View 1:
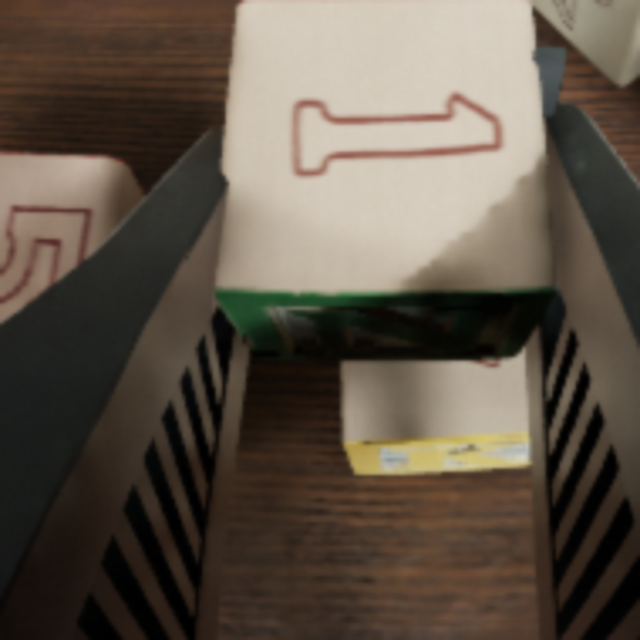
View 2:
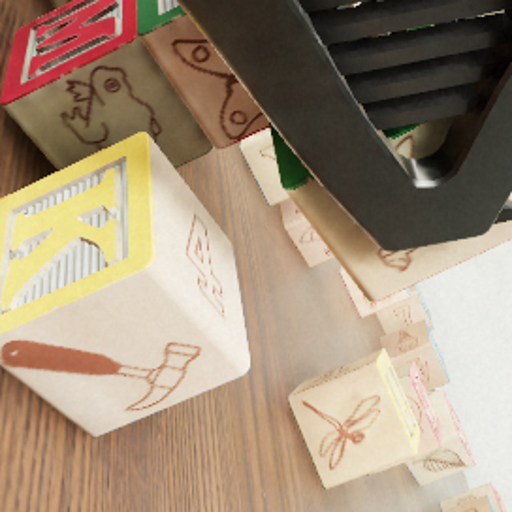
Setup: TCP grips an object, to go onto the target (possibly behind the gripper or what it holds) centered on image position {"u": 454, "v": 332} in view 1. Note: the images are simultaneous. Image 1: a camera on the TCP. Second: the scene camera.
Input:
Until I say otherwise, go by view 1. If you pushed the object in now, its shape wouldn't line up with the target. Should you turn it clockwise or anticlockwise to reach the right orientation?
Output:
Turn it anticlockwise.

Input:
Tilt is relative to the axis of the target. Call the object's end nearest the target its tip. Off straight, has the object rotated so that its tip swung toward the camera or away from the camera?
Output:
Away from the camera

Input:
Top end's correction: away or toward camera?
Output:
away

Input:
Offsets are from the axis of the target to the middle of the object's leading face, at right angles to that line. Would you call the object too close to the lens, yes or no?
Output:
No

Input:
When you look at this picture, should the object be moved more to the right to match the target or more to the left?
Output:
right

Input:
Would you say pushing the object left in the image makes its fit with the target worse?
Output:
Yes
